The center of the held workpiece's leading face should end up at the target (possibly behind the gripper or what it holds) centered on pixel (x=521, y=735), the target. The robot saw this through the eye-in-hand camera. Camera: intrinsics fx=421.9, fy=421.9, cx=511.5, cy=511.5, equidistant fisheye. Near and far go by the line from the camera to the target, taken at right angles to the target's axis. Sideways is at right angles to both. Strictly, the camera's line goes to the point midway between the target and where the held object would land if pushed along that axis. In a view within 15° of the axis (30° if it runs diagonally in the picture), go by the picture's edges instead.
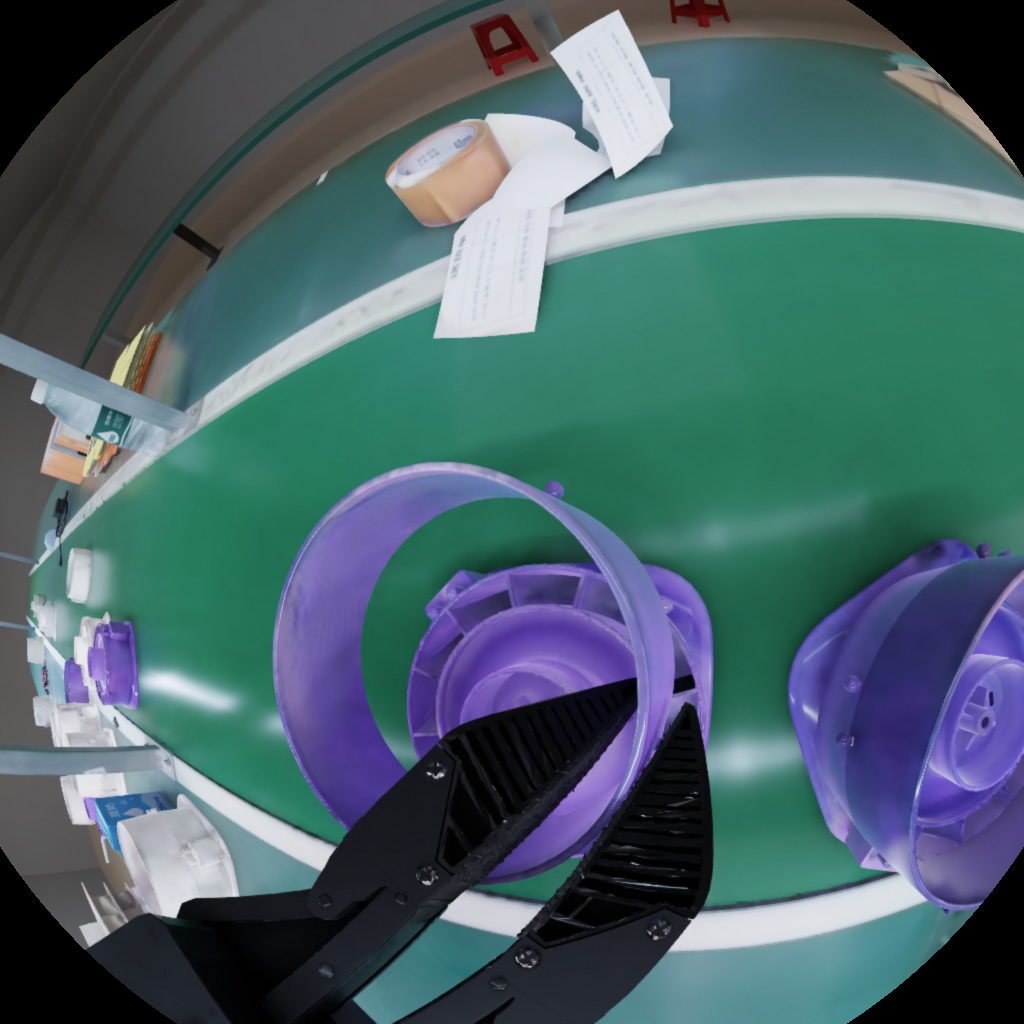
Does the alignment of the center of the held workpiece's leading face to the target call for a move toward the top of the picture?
no
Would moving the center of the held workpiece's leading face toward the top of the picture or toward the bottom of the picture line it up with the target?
down
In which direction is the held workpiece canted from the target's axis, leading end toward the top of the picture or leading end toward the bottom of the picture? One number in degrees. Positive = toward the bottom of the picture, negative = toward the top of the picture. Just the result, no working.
-1
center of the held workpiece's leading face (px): [490, 666]
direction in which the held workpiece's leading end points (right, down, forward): [0.38, 0.21, 0.90]
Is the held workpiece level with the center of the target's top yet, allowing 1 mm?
yes
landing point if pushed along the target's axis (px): [491, 665]
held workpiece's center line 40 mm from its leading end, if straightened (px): [426, 680]
